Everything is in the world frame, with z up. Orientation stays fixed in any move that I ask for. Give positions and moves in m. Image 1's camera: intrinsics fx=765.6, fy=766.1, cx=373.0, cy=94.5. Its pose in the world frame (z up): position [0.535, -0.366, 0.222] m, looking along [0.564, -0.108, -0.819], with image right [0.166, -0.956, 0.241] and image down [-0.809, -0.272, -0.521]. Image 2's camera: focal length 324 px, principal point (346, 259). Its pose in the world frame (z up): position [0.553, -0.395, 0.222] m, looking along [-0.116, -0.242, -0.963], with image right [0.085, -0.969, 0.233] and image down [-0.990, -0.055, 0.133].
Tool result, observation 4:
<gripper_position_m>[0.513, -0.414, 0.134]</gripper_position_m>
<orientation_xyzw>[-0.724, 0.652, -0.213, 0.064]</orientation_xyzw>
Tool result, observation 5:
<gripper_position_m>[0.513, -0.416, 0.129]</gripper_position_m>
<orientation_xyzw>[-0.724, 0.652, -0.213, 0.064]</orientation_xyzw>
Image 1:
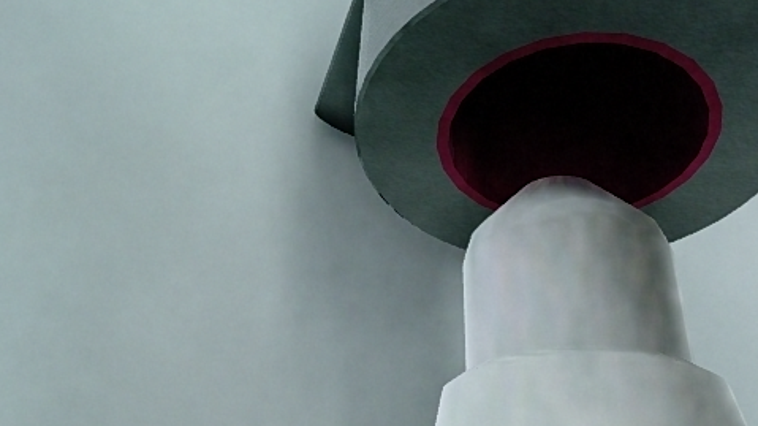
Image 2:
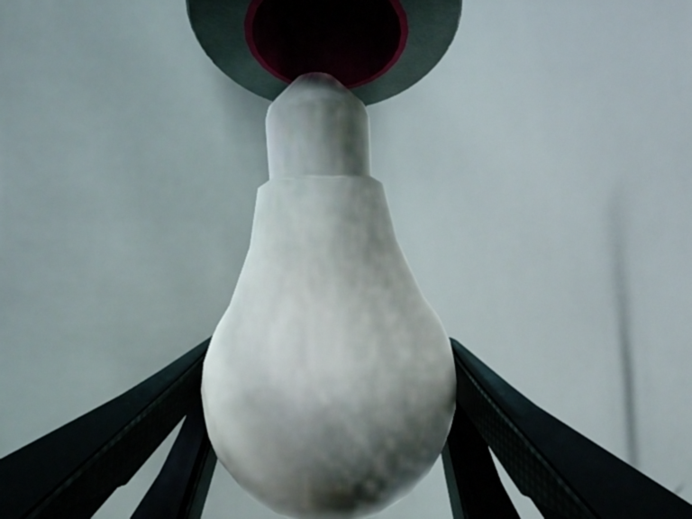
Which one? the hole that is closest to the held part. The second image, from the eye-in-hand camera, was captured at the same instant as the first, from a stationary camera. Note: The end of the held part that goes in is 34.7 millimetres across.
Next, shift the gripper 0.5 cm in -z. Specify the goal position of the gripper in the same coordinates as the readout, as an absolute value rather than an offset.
[0.513, -0.416, 0.124]
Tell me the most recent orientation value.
[-0.724, 0.652, -0.213, 0.064]
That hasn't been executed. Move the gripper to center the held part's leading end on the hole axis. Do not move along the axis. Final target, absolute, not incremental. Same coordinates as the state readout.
[0.514, -0.419, 0.131]
